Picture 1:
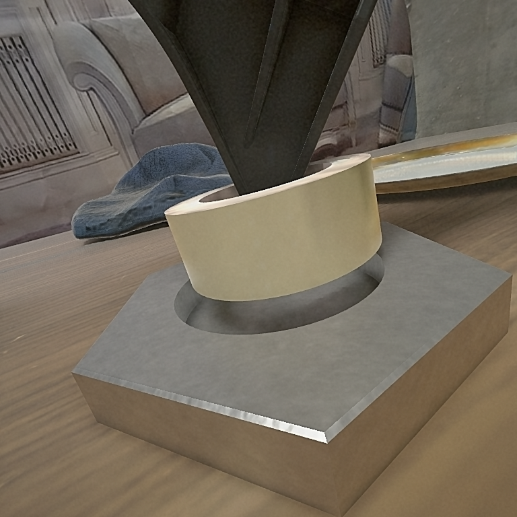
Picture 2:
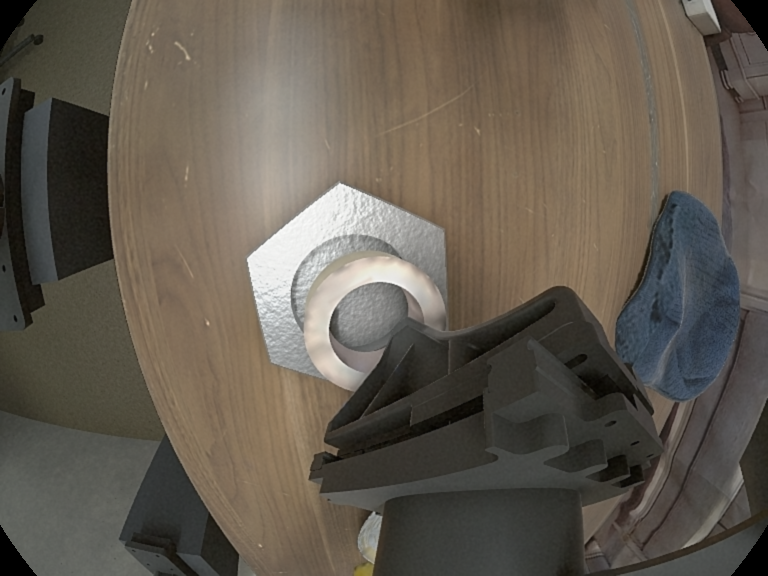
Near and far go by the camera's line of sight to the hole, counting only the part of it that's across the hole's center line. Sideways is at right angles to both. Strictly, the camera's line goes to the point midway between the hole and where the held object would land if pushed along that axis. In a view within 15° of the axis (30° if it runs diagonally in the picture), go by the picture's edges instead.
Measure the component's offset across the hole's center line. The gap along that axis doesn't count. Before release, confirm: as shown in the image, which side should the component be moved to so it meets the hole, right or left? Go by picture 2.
Left
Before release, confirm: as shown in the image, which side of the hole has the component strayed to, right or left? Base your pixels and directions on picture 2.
Right
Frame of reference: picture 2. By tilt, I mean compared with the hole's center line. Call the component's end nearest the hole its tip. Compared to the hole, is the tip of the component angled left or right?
Left.
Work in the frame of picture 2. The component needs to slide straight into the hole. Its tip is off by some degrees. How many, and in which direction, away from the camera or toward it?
3 degrees, away from the camera.
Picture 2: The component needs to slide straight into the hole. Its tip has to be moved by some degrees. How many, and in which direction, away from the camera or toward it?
3 degrees, toward the camera.
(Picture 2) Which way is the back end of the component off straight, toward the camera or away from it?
Toward the camera, by 3°.
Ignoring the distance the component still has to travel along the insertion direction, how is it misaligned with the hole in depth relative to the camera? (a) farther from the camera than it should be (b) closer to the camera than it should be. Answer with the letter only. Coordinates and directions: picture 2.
a
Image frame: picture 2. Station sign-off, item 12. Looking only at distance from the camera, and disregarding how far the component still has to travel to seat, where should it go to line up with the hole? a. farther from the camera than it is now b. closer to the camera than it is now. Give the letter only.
b
